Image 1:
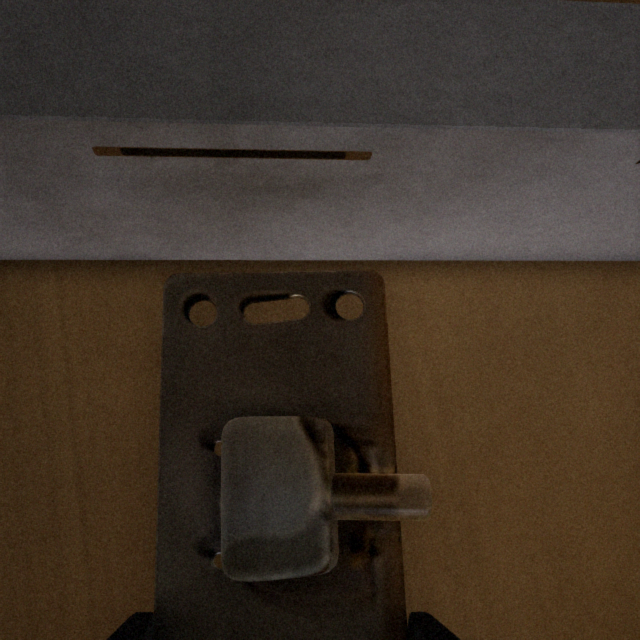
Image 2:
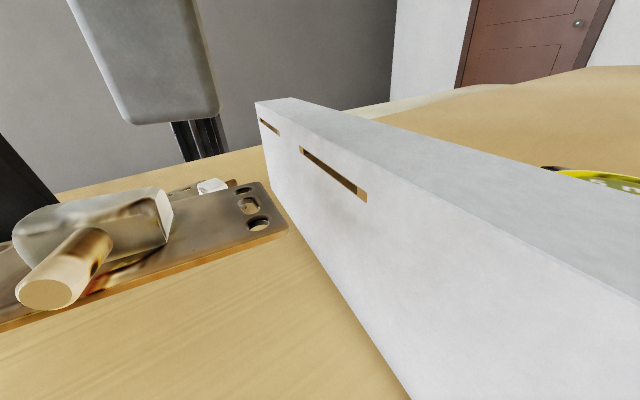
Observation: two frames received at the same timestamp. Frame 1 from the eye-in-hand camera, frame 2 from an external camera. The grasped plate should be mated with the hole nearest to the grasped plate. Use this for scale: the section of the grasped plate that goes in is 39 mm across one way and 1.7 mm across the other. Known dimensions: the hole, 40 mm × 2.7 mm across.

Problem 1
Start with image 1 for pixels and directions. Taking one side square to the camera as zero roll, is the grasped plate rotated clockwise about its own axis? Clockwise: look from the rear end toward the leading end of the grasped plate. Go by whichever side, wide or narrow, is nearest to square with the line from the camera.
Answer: No
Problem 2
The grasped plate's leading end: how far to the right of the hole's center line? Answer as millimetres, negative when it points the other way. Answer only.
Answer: 6.4
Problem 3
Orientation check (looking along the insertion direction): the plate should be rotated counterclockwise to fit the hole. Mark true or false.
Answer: False
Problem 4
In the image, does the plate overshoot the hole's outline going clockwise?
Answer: No.
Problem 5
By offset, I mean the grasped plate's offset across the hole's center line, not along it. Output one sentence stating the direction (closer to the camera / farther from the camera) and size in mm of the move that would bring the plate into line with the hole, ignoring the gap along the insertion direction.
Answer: Move it 3.5 mm closer to the camera.
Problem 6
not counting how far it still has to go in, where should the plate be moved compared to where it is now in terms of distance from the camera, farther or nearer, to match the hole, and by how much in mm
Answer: nearer, 3.5 mm
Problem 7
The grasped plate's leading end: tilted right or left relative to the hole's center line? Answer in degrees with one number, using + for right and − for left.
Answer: 0
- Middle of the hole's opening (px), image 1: [235, 153]
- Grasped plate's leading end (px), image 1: [272, 270]
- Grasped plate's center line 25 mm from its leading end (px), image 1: [275, 411]
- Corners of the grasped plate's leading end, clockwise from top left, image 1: [164, 273], [379, 264], [378, 268], [166, 276]
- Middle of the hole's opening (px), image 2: [324, 167]
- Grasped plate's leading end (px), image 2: [273, 200]
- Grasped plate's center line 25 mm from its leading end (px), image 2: [181, 226]
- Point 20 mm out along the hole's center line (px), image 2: [268, 181]
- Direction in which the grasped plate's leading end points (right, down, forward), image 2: [0.90, -0.27, 0.35]
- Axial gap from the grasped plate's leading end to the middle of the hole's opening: 20.9 mm
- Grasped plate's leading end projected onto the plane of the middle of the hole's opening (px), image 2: [334, 183]
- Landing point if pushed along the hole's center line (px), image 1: [270, 163]
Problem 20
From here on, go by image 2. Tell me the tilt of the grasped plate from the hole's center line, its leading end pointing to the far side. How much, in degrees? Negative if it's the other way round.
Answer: 0
